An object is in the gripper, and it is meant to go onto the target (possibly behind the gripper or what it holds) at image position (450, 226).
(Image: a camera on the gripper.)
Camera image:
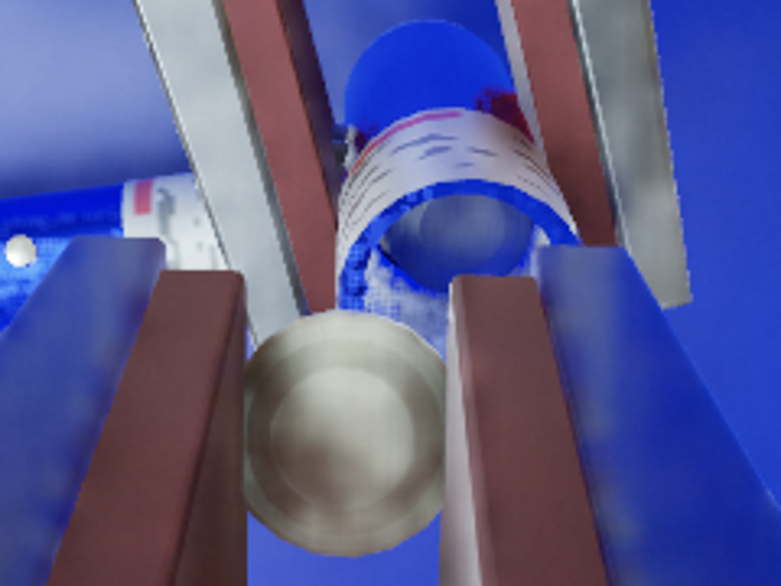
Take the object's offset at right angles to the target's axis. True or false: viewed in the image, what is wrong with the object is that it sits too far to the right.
False

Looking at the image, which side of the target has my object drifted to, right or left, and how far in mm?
Left, 5.1 mm

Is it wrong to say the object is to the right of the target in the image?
Yes

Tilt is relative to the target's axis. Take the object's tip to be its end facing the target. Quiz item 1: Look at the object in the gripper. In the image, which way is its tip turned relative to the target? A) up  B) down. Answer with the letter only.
B

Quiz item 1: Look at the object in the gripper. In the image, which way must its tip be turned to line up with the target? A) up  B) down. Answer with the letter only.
A

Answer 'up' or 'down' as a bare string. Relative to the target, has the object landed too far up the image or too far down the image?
up

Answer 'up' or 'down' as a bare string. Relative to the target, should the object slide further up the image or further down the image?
down
